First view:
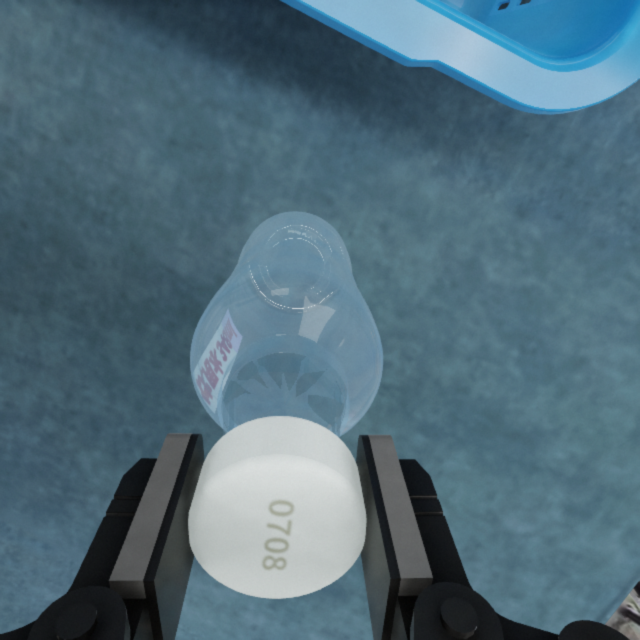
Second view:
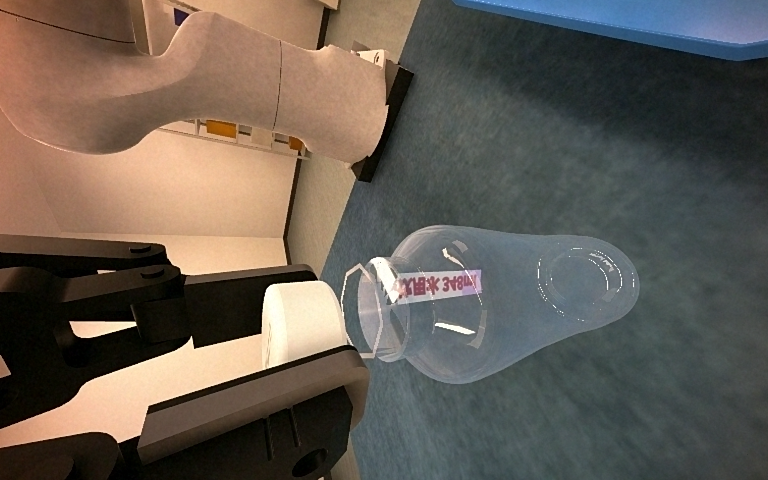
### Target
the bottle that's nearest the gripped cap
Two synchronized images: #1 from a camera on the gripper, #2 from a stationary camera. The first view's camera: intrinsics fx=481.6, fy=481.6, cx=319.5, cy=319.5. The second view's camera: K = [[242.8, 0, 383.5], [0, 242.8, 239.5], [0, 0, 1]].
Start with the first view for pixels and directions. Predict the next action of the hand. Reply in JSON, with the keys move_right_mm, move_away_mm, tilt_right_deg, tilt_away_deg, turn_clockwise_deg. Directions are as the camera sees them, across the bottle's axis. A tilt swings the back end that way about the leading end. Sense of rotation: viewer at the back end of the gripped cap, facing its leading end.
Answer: {"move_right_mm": -0.6, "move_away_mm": -8.8, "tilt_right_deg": -1, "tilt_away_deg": 0, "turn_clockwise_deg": 0}
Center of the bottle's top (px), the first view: (282, 425)
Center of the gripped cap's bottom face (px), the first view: (280, 480)
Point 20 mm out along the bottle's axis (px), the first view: (277, 479)
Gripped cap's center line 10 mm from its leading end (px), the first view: (279, 512)
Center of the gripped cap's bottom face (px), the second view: (326, 338)
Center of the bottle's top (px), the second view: (358, 310)
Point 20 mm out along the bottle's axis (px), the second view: (293, 319)
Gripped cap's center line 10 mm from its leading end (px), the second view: (292, 345)
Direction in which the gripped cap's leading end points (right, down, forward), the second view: [0.84, 0.01, 0.54]
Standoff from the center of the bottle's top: 9.4 mm
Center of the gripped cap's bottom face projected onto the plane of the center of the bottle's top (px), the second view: (353, 332)
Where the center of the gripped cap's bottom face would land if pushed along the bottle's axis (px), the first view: (282, 455)
